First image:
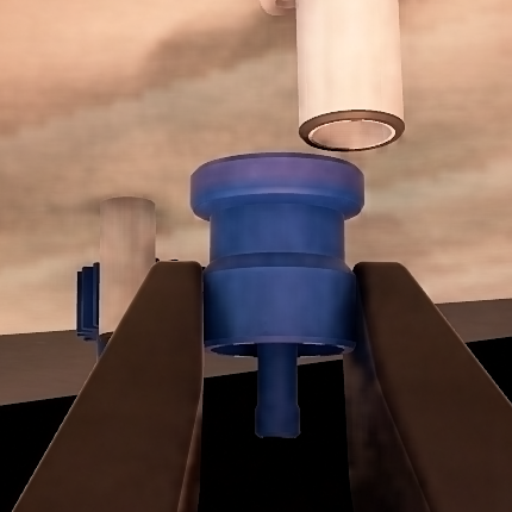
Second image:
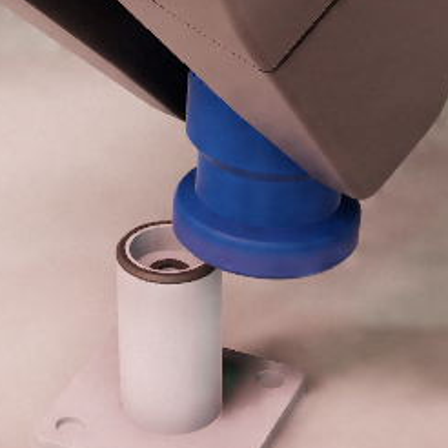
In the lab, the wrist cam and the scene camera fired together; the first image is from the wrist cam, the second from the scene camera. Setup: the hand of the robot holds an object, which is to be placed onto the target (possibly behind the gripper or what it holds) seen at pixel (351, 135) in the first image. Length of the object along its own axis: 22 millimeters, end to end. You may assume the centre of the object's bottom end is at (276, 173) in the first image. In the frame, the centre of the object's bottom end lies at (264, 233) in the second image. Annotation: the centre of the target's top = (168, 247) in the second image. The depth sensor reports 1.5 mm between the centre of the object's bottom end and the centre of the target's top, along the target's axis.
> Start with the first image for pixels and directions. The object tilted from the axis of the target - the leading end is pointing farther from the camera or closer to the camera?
closer
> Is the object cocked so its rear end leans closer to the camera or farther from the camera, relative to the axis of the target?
farther
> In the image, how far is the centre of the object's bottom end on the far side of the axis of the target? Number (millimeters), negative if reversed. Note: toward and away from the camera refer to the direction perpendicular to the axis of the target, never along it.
4.1
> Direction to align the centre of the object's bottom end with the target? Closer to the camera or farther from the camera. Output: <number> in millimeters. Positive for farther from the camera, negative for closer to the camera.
-4.1
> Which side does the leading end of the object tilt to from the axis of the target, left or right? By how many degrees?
1 degree right
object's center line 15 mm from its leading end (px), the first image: (277, 353)
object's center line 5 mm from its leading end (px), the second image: (268, 177)
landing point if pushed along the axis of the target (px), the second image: (263, 249)
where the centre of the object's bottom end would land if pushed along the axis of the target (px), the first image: (276, 155)
